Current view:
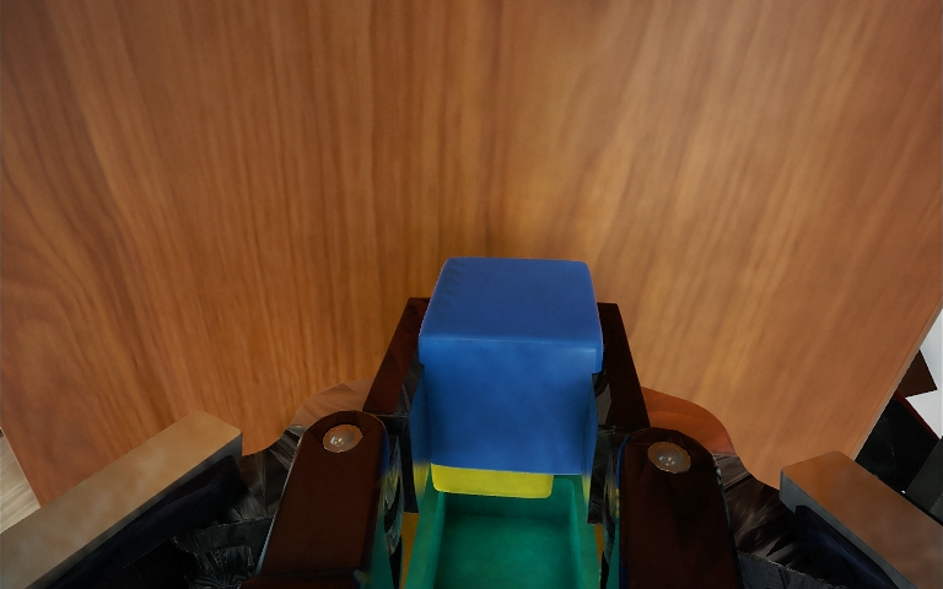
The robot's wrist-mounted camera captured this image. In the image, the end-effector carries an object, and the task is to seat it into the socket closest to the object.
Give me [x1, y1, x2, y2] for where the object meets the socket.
[260, 139, 710, 589]
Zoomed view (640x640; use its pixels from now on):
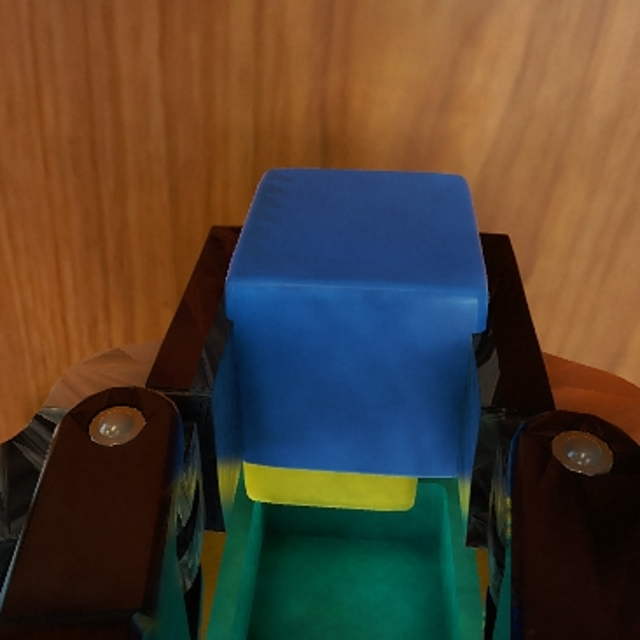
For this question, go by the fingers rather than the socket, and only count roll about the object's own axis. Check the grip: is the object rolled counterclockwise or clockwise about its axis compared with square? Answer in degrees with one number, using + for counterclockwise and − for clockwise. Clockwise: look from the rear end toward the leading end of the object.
-1
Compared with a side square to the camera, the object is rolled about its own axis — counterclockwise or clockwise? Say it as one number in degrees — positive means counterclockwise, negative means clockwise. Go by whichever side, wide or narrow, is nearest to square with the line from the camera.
-2
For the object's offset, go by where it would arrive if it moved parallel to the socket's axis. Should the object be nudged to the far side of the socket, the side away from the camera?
No
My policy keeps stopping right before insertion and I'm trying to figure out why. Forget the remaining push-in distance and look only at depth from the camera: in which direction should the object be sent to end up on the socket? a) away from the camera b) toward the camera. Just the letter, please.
b
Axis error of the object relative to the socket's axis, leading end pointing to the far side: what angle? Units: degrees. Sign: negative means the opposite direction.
1
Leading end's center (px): (353, 395)
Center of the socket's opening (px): (348, 562)
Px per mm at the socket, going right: 6.0
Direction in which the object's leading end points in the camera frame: [0.02, 0.87, 0.50]
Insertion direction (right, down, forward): [0.02, 0.88, 0.48]
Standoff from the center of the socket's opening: 33.6 mm
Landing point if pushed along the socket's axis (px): (350, 546)
